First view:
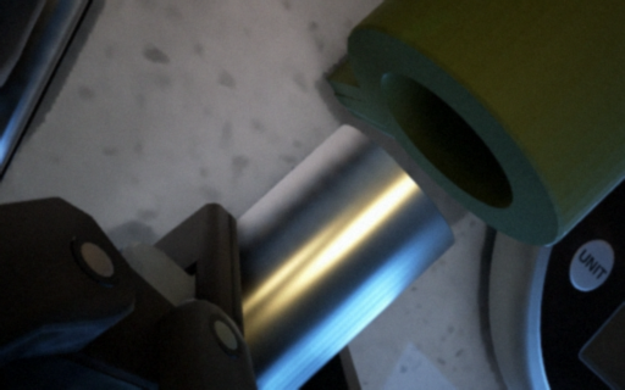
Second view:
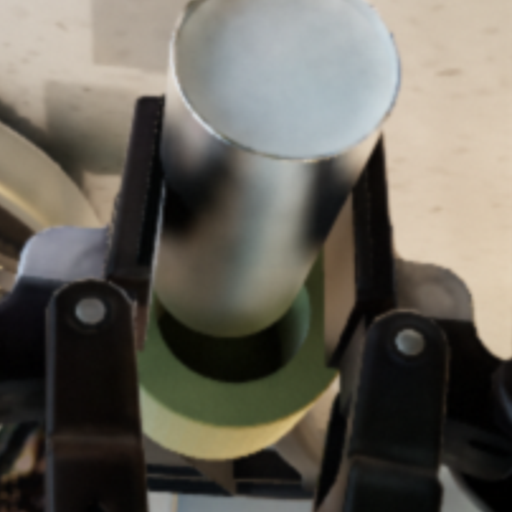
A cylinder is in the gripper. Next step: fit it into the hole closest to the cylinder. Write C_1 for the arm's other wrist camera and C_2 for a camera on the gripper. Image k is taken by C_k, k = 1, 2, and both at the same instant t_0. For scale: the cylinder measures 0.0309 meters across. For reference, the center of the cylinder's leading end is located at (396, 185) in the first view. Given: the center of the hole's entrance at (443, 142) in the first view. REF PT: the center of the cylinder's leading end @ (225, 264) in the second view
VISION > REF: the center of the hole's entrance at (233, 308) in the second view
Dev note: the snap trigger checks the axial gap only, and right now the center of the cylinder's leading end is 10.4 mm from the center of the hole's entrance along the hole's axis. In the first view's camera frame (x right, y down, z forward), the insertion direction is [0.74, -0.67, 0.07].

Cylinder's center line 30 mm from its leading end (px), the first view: (280, 291)
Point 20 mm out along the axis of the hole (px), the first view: (362, 216)
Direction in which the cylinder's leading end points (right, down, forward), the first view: [0.74, -0.67, 0.07]
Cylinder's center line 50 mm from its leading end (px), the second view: (258, 155)
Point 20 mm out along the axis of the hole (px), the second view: (245, 278)
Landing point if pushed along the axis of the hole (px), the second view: (220, 281)
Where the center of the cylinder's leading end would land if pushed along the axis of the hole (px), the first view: (435, 149)
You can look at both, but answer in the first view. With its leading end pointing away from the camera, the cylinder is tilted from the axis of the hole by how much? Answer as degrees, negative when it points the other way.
0
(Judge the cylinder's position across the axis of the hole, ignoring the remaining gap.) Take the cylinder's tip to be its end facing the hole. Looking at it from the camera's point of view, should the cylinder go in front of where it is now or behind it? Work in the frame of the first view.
front
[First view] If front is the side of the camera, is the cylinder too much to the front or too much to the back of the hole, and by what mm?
Too much to the back, 6.6 mm.
